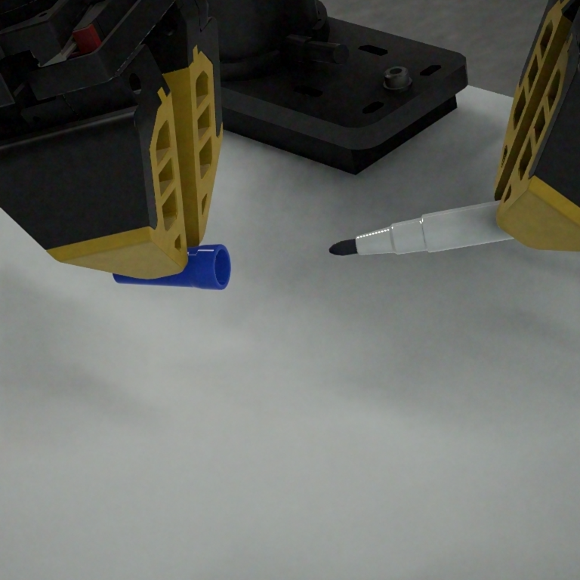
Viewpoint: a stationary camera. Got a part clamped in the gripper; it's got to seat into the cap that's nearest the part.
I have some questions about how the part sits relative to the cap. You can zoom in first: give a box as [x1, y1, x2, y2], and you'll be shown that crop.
[140, 90, 450, 400]
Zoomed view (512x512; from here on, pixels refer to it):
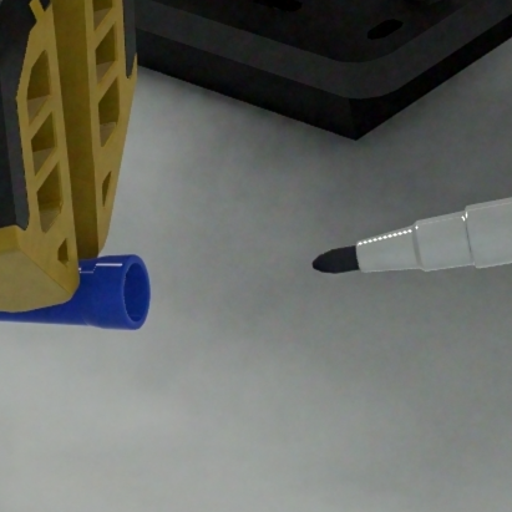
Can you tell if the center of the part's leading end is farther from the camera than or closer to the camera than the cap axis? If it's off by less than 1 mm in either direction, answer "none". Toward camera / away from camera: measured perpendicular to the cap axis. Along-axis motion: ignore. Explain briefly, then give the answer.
Leading end at [312, 265], cap at [136, 292]
Gap along the axis ≈ 33.6 mm
Pushed straight in, it lands at [141, 266]
Its miss has a component of 5.2 px farther from the camera
Scale that way ≈ 2.19 px/mm
Offset = 5.2 / 2.19 = 2.4 mm
Answer: farther
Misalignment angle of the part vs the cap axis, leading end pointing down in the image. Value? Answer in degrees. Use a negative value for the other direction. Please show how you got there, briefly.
Leading end at [312, 265]
30 mm back along its center line: [476, 236]
If it were straight, that would be at [471, 263]
The difference has a component of 27.7 px up in the image
At about 5.63 px/mm, that's 27.7 / 5.63 = 4.9 mm
Its back end leans asin(4.9 / 30) = 9° that way, so its leading end points down in the image
Answer: 9
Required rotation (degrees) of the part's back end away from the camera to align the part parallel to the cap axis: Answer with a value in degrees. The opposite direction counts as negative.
-12
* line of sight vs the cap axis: 66 deg
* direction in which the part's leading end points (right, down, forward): [-0.97, 0.17, 0.16]
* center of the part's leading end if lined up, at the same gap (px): [307, 291]
